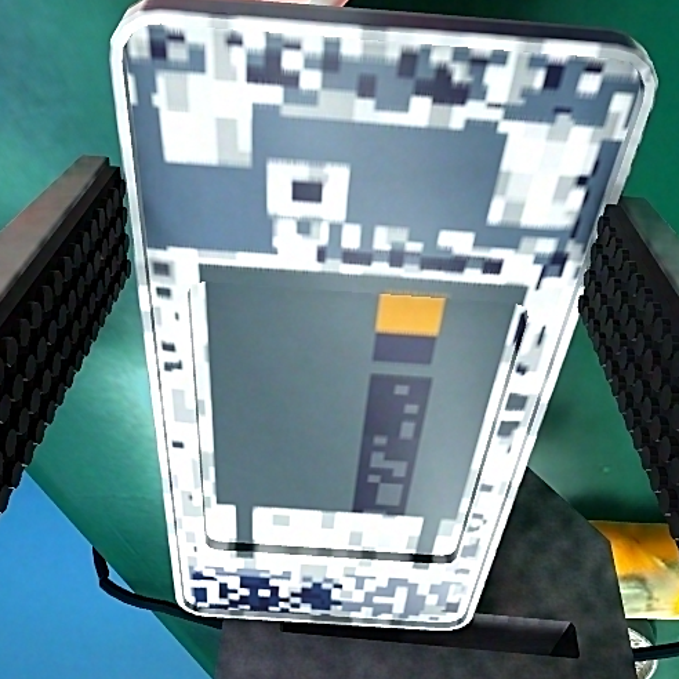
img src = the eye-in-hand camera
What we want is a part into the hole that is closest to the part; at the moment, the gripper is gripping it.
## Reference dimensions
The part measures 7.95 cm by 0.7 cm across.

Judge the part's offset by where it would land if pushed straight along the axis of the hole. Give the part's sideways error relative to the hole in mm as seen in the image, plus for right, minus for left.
-29 mm

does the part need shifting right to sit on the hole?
yes

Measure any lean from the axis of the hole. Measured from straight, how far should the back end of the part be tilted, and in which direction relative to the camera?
3°, toward the camera

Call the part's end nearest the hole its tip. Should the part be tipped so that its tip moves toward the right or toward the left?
Its tip should move toward the left.

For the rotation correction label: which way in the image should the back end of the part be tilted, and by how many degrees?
Right, 2°

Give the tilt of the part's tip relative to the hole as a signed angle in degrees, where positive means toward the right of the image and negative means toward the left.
+2°
